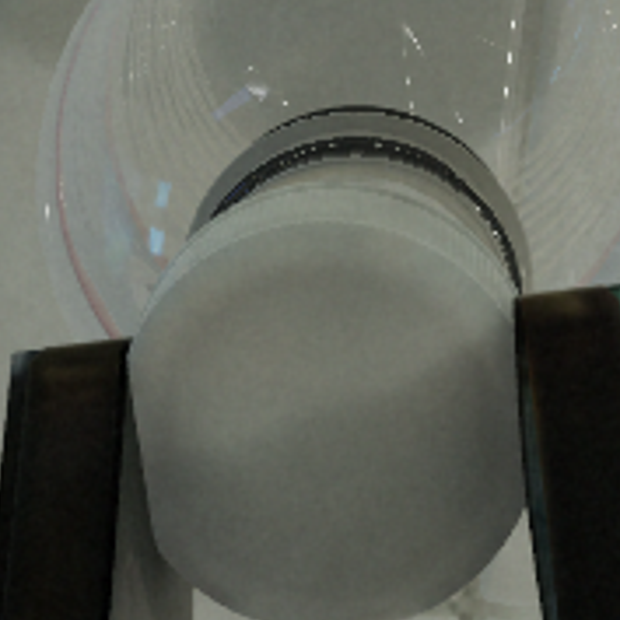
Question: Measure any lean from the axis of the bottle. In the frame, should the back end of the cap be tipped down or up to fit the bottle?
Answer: down

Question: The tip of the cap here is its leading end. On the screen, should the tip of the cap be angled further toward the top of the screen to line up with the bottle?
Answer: Yes

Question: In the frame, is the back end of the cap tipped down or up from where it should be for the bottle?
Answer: up

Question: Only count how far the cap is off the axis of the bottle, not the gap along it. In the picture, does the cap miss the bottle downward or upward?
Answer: It misses upward in the picture.
